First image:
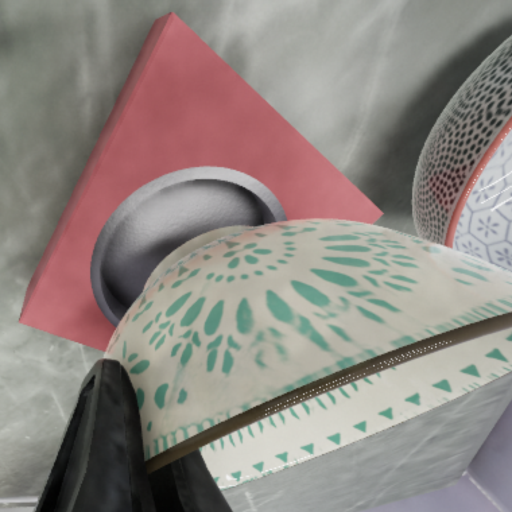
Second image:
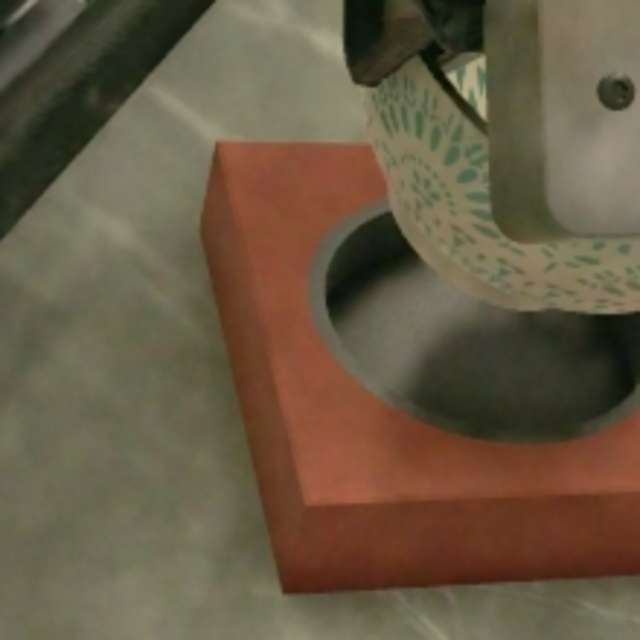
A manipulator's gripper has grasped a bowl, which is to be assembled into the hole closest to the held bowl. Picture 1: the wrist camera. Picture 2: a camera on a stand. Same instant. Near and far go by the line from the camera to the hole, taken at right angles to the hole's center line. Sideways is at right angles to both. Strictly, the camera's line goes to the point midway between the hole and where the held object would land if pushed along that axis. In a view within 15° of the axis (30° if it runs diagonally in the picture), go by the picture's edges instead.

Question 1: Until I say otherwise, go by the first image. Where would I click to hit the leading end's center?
(208, 283)
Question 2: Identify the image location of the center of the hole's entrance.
(191, 274)
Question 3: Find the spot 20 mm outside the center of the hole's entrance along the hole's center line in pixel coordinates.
(203, 300)
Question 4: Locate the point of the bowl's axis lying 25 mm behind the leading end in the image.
(238, 337)
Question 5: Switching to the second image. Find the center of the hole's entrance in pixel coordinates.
(490, 310)
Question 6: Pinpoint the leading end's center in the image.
(485, 224)
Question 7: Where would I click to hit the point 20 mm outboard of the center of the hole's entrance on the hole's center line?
(509, 248)
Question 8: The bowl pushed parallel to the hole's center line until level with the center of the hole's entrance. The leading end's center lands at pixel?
(466, 289)
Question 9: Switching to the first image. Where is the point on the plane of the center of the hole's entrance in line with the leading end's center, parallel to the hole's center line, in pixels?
(194, 256)
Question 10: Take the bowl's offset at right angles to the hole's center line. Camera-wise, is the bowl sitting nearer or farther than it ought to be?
nearer
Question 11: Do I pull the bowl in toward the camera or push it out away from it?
Push it out away from the camera, 7.4 mm.
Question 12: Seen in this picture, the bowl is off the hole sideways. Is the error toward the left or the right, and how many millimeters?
Toward the right, 4.5 mm
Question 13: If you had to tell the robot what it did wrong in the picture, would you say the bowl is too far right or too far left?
I'd say it's too far right.
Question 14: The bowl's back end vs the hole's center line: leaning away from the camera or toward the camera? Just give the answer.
away
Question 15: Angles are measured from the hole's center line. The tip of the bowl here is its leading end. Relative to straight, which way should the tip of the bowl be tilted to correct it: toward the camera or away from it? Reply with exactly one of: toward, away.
away
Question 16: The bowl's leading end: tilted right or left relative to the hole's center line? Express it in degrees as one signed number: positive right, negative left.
-1
